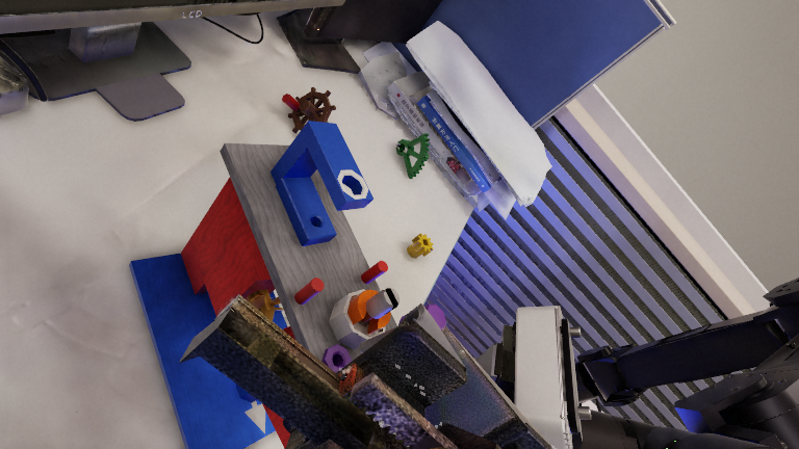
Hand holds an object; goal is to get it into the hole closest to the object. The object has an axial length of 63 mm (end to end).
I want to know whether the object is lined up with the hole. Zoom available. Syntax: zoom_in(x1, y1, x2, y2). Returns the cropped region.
zoom_in(310, 300, 420, 410)
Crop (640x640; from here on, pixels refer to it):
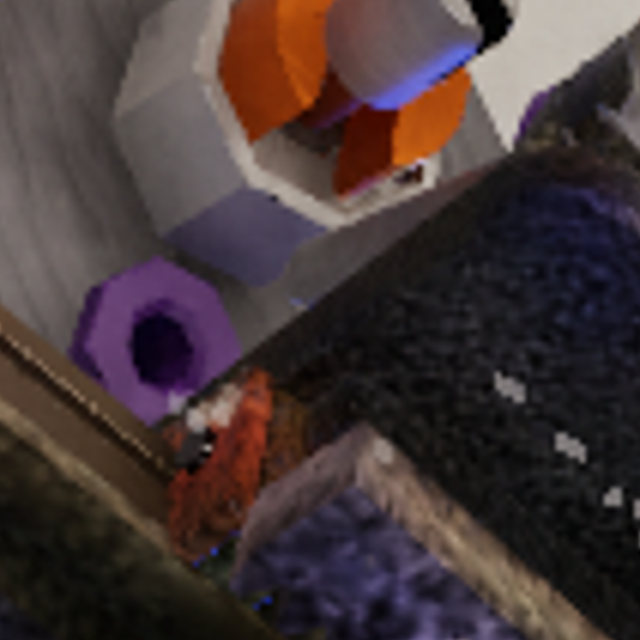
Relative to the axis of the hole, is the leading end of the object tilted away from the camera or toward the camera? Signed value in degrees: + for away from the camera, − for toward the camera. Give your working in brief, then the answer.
If it were straight, the object would be seen about 38° from end-on
It's seen about 39° from end-on
Its rear end leans 39 - 38 = 1° away from the camera, so its leading end points toward the camera
Answer: -1
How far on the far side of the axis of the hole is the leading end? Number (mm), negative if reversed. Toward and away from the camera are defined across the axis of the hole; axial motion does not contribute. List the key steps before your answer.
Leading end at (296, 284), hole at (167, 347)
Gap along the axis ≈ 21.1 mm
Pushed straight in, it lands at (186, 344)
Its miss has a component of 18.5 px away from the camera
Scale that way ≈ 7.9 px/mm
Offset = 18.5 / 7.9 = 2.3 mm
Answer: 2.3
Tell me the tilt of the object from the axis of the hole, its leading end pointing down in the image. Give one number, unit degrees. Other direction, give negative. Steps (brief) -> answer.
Leading end at (296, 284)
10 mm back along its center line: (356, 259)
If it were straight, that would be at (352, 253)
The difference has a component of 7.1 px down in the image
At about 10.39 px/mm, that's 7.1 / 10.39 = 0.7 mm
Its rear end leans asin(0.7 / 10) = 4° that way, so its leading end points up in the image
Answer: -4
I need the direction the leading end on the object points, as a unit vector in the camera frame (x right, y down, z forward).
[-0.66, 0.43, 0.62]
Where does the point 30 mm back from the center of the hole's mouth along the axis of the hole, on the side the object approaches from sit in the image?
(326, 258)
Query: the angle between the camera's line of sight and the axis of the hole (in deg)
35 degrees
